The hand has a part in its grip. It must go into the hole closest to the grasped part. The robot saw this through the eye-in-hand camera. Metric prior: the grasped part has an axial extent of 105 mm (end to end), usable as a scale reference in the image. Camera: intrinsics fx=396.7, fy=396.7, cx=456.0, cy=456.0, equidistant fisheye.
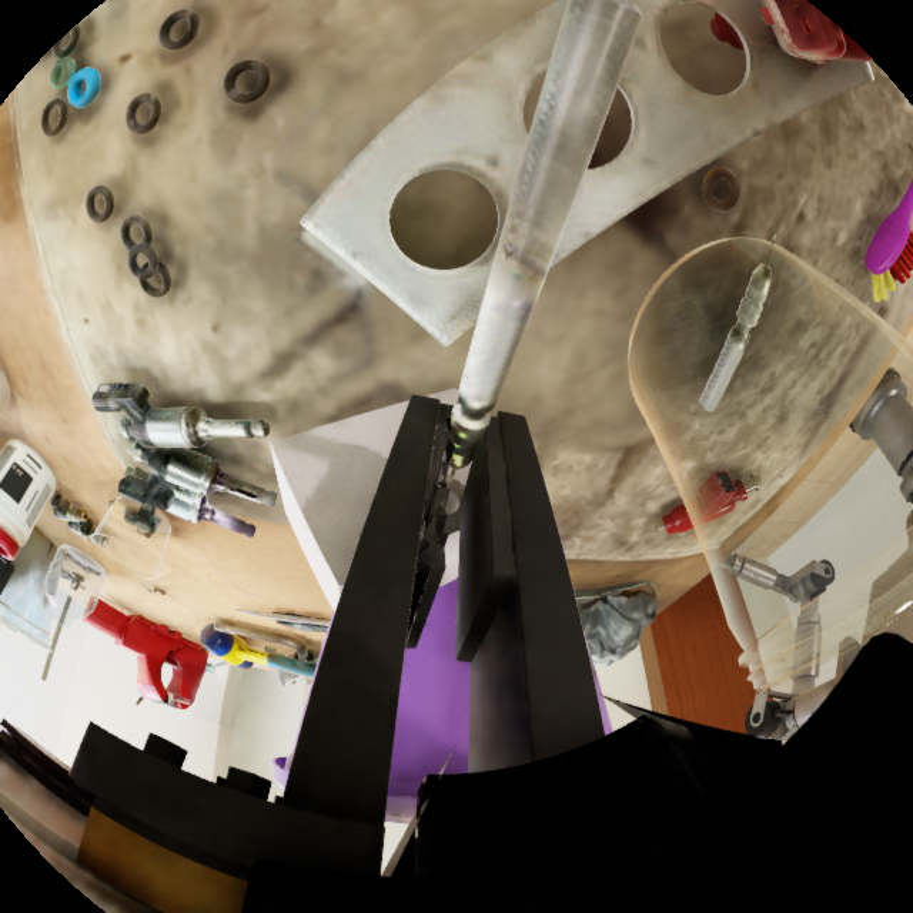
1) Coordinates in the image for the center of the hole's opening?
[444, 501]

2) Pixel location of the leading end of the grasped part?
[448, 483]

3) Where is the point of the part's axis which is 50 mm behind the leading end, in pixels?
[492, 353]

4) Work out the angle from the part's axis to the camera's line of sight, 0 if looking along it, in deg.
27 degrees

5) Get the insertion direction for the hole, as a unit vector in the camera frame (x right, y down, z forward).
[-0.19, 0.68, 0.71]

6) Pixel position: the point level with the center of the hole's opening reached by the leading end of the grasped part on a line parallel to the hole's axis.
[447, 488]

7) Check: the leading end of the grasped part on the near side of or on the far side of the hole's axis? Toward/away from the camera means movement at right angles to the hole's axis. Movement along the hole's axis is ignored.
Far side

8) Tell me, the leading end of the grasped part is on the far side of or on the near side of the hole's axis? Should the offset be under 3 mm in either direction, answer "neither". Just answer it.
Far side

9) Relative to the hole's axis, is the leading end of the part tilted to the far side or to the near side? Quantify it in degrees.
Far side, 14 degrees

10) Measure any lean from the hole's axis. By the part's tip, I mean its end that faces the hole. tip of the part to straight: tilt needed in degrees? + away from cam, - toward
-14°

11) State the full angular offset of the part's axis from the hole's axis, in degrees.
14 degrees
